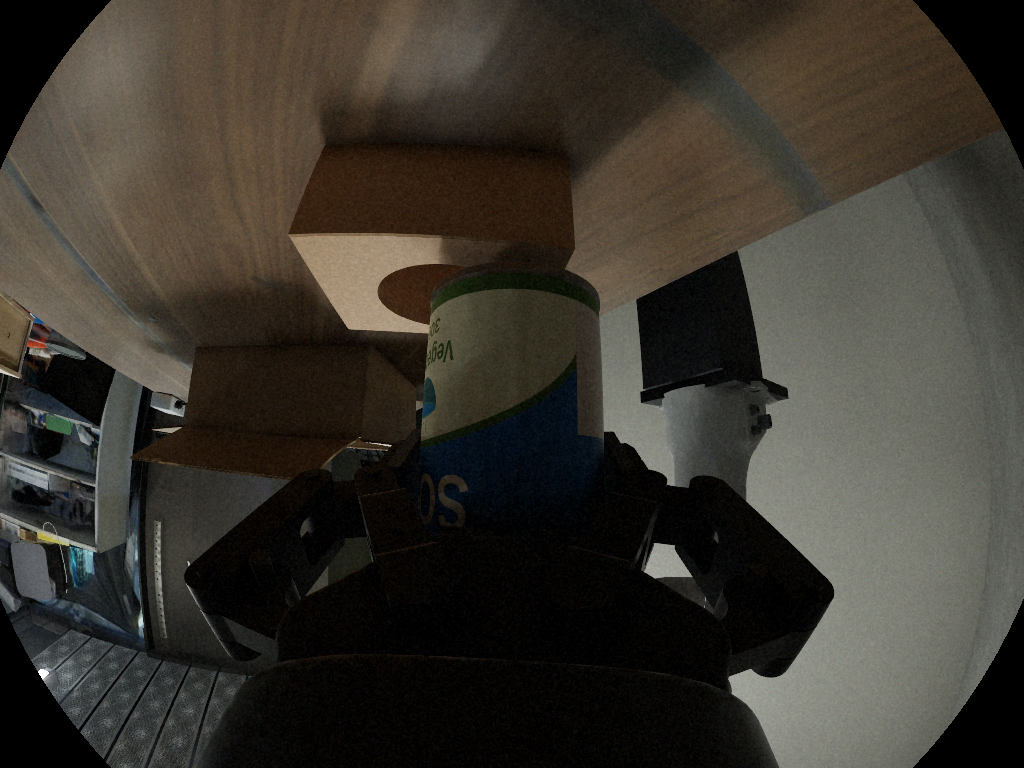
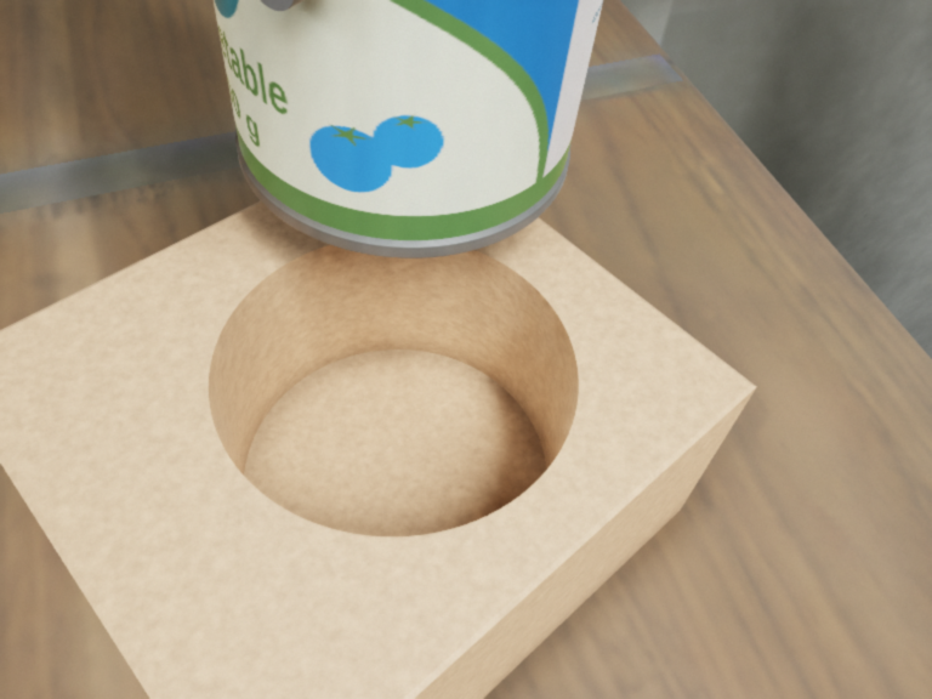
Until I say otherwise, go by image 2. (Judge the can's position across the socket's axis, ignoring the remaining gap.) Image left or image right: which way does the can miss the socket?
Image right

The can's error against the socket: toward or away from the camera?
Away
